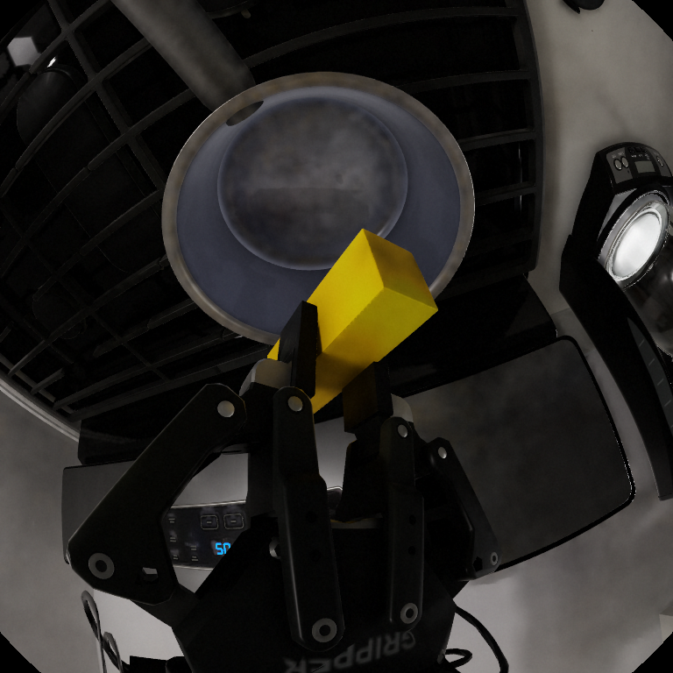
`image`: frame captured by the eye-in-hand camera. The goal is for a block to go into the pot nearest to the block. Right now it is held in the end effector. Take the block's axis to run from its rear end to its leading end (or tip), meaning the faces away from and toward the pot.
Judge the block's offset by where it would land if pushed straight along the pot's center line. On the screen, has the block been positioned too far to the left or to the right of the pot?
It has been positioned too far to the left.

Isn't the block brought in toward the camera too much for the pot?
No

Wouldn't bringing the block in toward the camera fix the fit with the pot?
Yes

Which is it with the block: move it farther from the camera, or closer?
Move it closer to the camera, 14 mm.

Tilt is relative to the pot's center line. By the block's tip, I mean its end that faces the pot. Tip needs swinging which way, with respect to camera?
Away from the camera.

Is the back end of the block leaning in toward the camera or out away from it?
away
